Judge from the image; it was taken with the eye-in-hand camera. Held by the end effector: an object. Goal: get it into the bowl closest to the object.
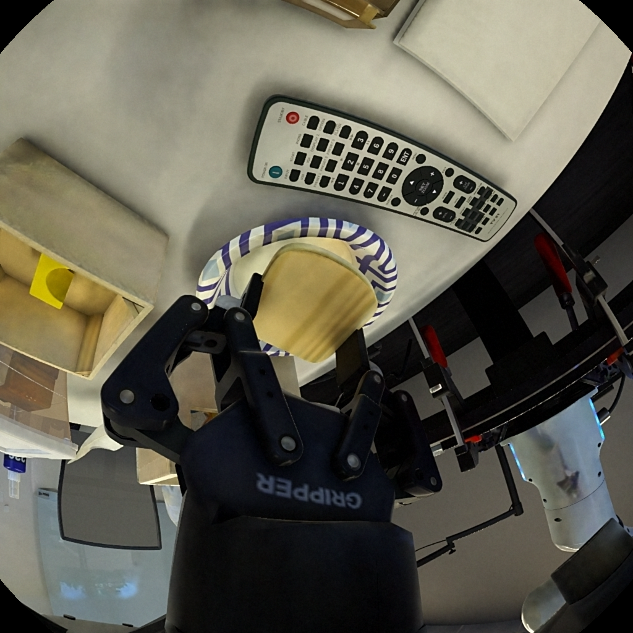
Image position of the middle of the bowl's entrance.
x=300, y=307
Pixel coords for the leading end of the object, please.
x=308, y=303
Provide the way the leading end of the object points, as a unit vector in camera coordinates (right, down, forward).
[-0.01, -0.62, 0.78]
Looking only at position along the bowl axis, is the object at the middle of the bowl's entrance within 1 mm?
No
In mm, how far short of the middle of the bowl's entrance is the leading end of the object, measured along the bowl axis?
23 mm
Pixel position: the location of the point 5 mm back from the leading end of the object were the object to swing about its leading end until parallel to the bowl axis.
x=310, y=309
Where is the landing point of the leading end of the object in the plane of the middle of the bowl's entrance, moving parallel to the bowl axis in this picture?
x=302, y=274
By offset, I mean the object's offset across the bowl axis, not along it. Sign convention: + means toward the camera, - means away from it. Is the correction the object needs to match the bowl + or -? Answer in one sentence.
The correction is -.
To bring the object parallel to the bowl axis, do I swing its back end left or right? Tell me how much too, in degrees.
Right, 9°
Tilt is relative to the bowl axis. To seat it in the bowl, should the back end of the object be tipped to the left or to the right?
right
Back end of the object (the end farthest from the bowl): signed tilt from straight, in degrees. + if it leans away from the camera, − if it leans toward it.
-18°
